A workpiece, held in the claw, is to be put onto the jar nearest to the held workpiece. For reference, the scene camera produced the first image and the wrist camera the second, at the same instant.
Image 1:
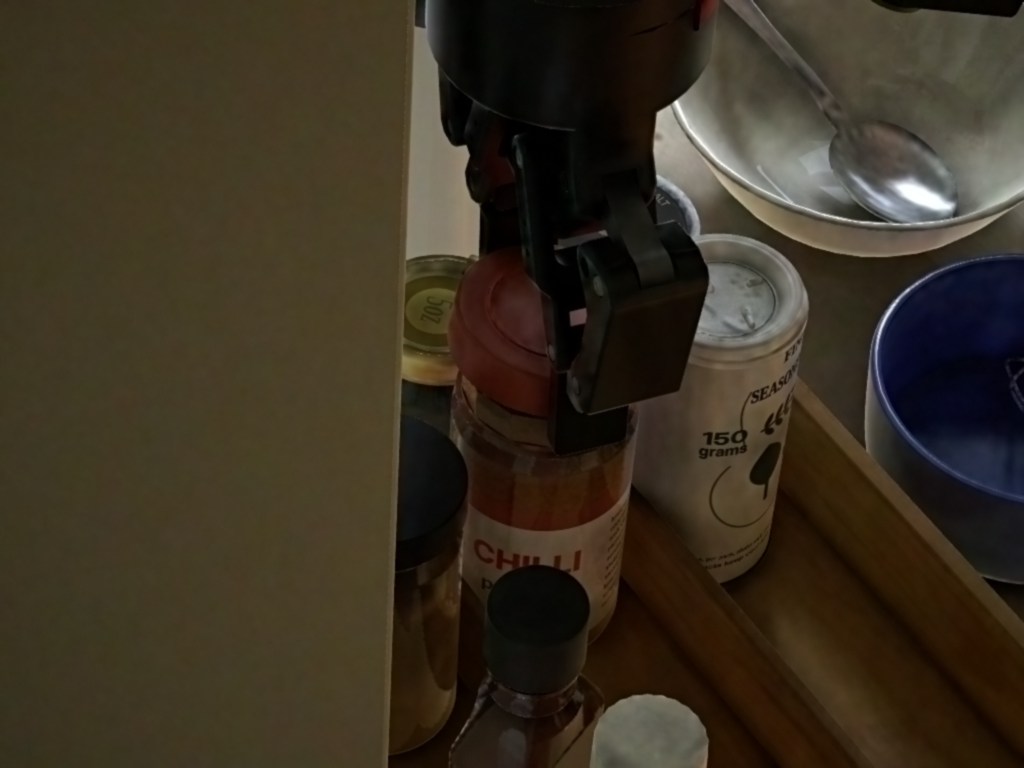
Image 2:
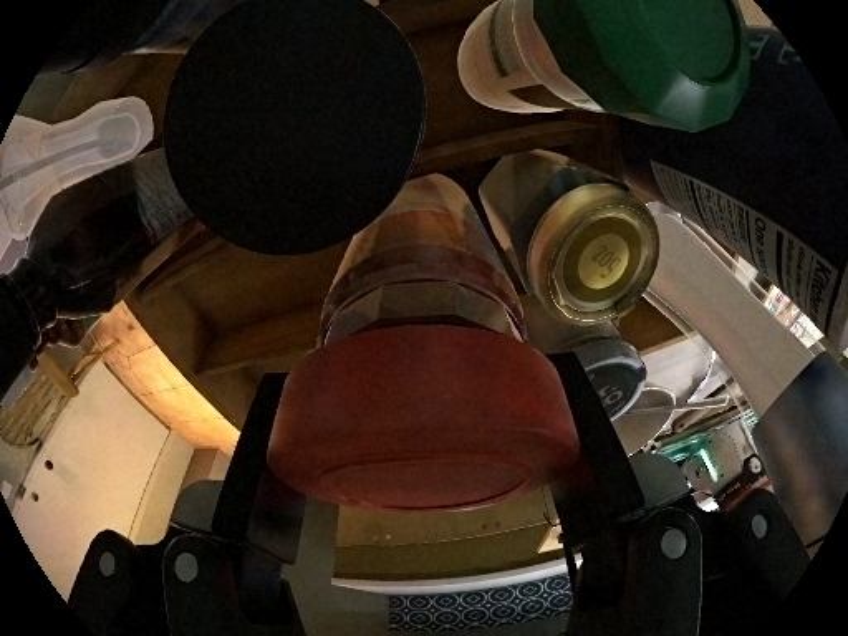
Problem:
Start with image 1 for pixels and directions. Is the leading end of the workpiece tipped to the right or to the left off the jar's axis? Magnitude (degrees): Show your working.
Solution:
Leading end at (543, 346)
10 mm back along its center line: (550, 321)
If it were straight, that would be at (545, 322)
The difference has a component of 4.7 px to the right
At about 3.58 px/mm, that's 4.7 / 3.58 = 1.3 mm
Its tail end leans asin(1.3 / 10) = 7° that way, so its leading end points to the left
So: 7 deg left
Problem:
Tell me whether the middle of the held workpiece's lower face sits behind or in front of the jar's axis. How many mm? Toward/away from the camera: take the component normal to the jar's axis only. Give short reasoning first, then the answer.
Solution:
Image 1: leading end at (543, 346), jar at (549, 356)
Image 2: leading end at (423, 418), jar at (424, 405)
Let g be the gap along the axis, d the offset away from image 1's camera, and s the offset to the right in image 1
s ≈ -1.9 mm
In image 1 it looks 2.5 mm out along the axis: 0.68 g + 0.74 d = 2.5
In image 2 it looks -0.4 mm across the axis (right is positive): 0.93 d - 0.36 s = -0.4
Solving: g = 4.9 mm, d = -1.2 mm
So: 1.2 mm in front
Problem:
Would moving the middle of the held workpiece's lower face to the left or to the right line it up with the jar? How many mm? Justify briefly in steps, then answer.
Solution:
Leading end at (543, 346), jar at (549, 356)
Gap along the axis ≈ 5.0 mm
Pushed straight on, it lands at (542, 358)
Its miss has a component of 6.7 px to the left
Scale that way ≈ 3.53 px/mm
Offset = 6.7 / 3.53 = 1.9 mm
So: 1.9 mm right
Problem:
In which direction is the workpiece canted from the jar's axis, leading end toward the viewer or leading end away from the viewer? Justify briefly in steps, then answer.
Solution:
If it were straight, the workpiece would be seen about 43° from end-on
It's seen about 46° from end-on
Its tail end leans 46 - 43 = 3° away from the viewer, so its leading end points toward the viewer
So: Toward
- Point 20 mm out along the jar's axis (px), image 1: (553, 308)
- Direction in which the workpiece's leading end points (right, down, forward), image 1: [-0.18, 0.69, 0.70]
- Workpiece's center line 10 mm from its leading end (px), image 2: (425, 465)
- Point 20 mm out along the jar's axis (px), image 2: (427, 491)
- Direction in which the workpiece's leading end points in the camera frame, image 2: [-0.03, -0.71, 0.70]
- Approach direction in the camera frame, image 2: [-0.03, -0.60, 0.80]
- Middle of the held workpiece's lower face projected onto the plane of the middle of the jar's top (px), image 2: (422, 399)
